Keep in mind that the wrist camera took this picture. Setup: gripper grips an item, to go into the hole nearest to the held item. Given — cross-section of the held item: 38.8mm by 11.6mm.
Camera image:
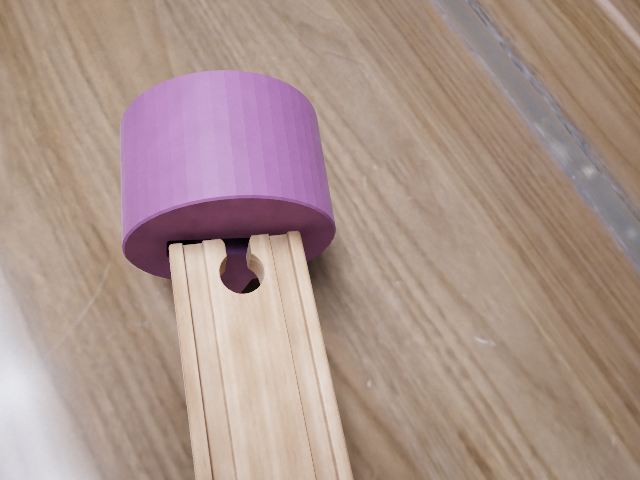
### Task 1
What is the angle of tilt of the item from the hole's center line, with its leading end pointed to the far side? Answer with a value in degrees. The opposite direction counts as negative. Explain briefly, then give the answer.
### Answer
If it were straight, the item would be seen about 67° from end-on
It's seen about 66° from end-on
Its rear end leans 67 - 66 = 1° to the near side, so its leading end points to the far side
Answer: +1

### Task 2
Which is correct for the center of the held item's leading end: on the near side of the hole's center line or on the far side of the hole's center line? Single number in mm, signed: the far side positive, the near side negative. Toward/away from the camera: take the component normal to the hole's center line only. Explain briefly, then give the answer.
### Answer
Leading end at x=234, y=244, hole at x=232, y=246
Gap along the axis ≈ 1.6 mm
Pushed straight in, it lands at x=234, y=239
Its miss has a component of 6.7 px to the near side
Scale that way ≈ 1.3 px/mm
Offset = 6.7 / 1.3 = 5.2 mm
Answer: -5.2

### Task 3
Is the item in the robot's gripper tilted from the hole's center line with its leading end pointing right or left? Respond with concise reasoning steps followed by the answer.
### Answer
Leading end at x=234, y=244
50 mm back along its center line: x=262, y=411
If it were straight, that would be at x=251, y=413
The difference has a component of 11.5 px right
At about 3.75 px/mm, that's 11.5 / 3.75 = 3.1 mm
Its rear end leans asin(3.1 / 50) = 4° that way, so its leading end points left
Answer: Left

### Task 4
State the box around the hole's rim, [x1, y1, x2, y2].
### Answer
[166, 235, 298, 257]

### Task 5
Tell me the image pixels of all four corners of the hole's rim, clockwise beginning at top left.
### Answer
x=166, y=240, x=298, y=235, x=291, y=251, x=166, y=257

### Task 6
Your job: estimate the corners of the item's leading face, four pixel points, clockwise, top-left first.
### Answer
x=168, y=243, x=300, y=229, x=294, y=245, x=169, y=259

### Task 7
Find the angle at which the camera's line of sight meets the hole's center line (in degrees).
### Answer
67 deg

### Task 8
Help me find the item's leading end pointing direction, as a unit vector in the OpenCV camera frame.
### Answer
[-0.21, -0.89, 0.40]

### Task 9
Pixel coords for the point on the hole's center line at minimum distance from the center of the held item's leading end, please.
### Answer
x=232, y=251
